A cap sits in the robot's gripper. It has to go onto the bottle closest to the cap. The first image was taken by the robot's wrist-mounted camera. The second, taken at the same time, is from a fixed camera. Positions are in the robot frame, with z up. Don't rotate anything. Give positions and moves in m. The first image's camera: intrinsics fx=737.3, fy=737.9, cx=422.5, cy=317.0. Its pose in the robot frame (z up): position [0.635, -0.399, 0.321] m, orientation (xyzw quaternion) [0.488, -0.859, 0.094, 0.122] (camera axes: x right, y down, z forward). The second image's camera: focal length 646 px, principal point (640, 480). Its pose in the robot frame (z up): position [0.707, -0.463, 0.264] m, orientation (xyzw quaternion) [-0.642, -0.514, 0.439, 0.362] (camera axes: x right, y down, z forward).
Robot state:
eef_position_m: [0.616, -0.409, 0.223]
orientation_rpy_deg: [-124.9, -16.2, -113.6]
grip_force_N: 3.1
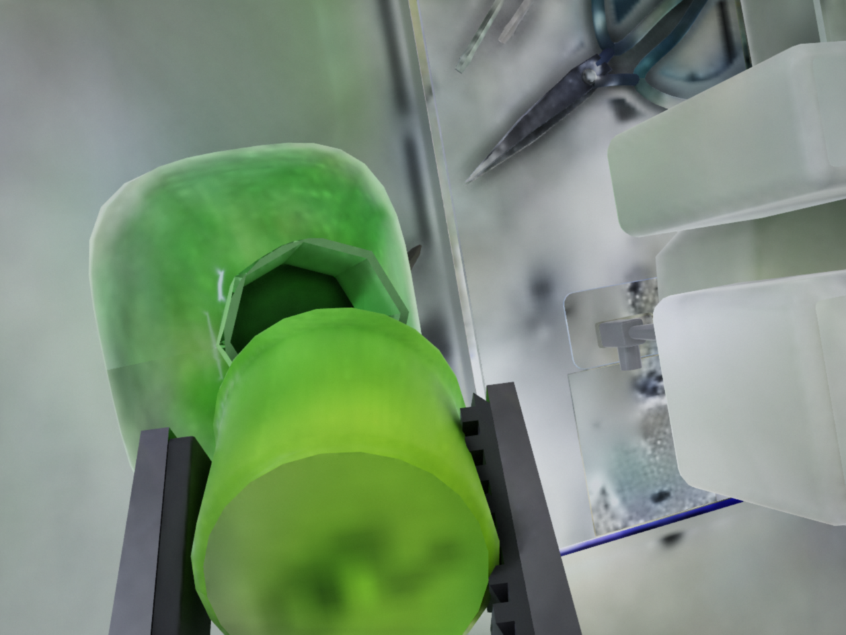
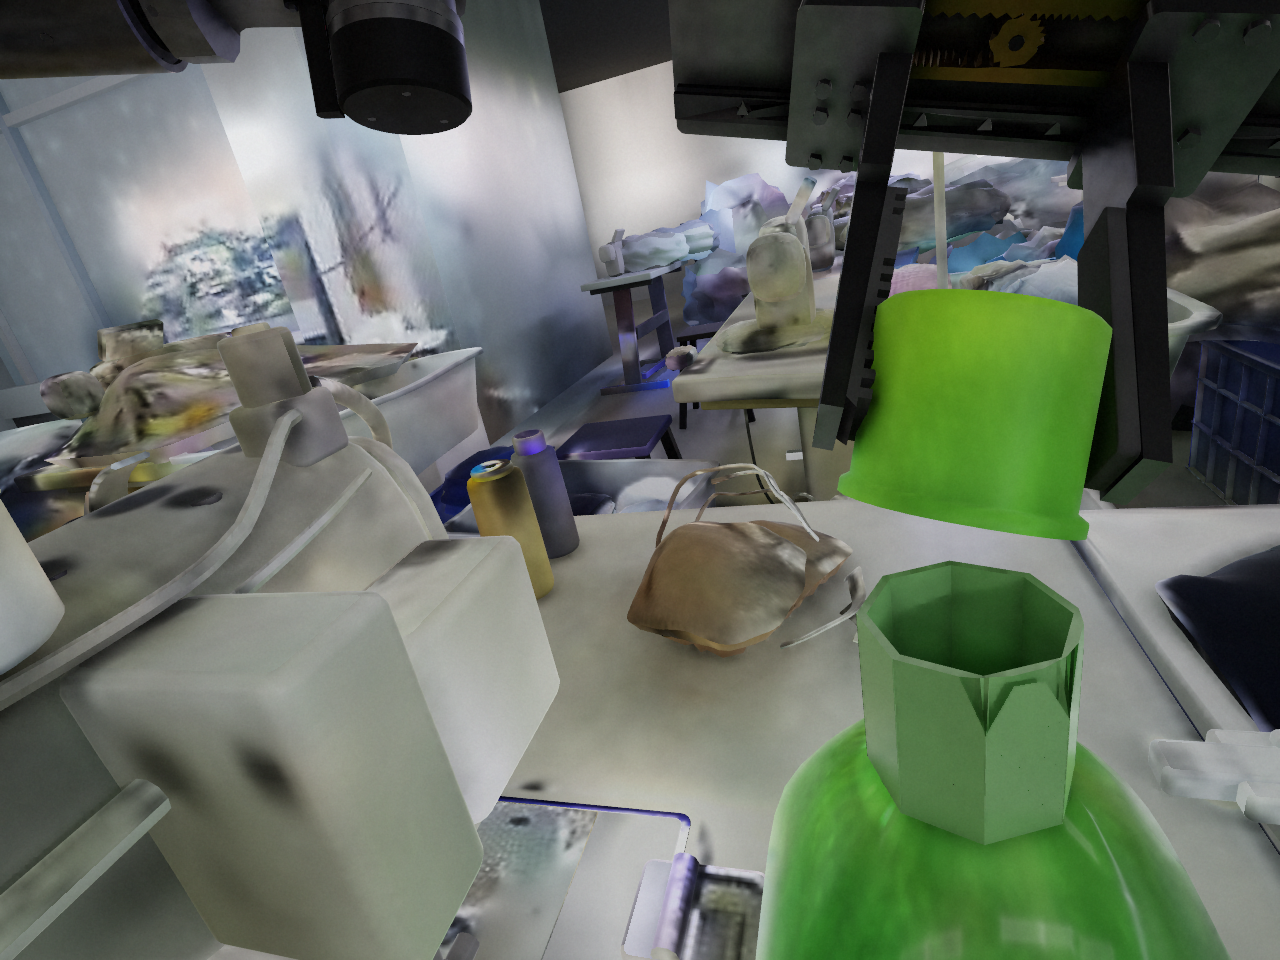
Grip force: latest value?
3.1 N

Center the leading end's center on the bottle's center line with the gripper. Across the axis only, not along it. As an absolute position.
[0.630, -0.415, 0.223]
